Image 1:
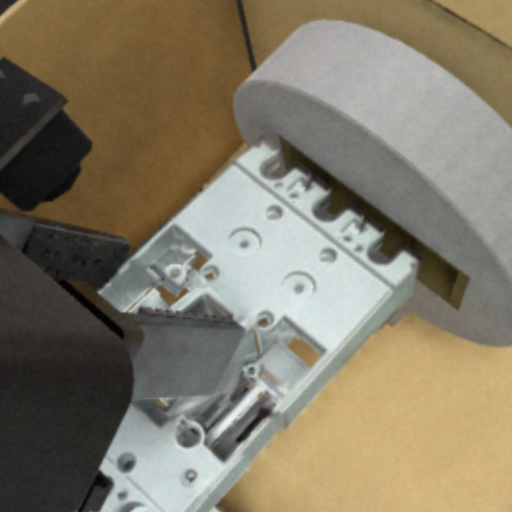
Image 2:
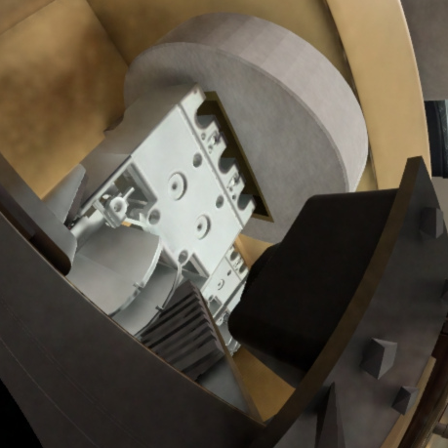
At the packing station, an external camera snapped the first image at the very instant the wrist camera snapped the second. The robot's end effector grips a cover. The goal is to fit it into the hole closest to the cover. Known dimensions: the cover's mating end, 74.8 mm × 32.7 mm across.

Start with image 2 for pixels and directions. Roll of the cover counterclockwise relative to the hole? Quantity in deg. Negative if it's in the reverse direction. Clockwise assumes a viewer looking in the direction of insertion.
0
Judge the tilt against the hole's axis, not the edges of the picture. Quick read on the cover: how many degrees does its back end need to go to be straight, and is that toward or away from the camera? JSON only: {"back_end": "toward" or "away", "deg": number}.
{"back_end": "away", "deg": 5}
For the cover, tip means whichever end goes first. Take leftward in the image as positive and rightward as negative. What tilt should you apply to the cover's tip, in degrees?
-3°
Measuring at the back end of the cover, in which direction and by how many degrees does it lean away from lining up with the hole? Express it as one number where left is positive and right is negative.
-3°
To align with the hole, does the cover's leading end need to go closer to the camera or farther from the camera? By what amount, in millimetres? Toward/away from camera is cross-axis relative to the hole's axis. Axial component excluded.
6 mm farther
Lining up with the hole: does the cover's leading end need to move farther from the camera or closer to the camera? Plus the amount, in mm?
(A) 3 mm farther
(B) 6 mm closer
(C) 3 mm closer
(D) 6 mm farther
D
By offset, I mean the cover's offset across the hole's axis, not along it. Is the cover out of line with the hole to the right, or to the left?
left
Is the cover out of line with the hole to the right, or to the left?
left
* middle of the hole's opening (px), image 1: (370, 224)
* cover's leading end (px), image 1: (338, 216)
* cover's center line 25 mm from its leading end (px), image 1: (293, 261)
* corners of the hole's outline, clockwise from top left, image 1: (288, 144), (458, 271), (449, 302), (296, 185)
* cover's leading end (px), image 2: (204, 150)
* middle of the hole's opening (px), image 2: (220, 162)
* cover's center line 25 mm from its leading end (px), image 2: (177, 186)
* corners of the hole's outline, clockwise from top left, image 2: (165, 102), (216, 100), (269, 217), (222, 205)
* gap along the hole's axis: 4 mm
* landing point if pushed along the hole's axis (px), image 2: (209, 144)
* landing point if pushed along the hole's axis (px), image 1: (346, 207)
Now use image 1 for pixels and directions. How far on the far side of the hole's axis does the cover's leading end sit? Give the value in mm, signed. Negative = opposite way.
5
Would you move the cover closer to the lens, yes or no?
Yes
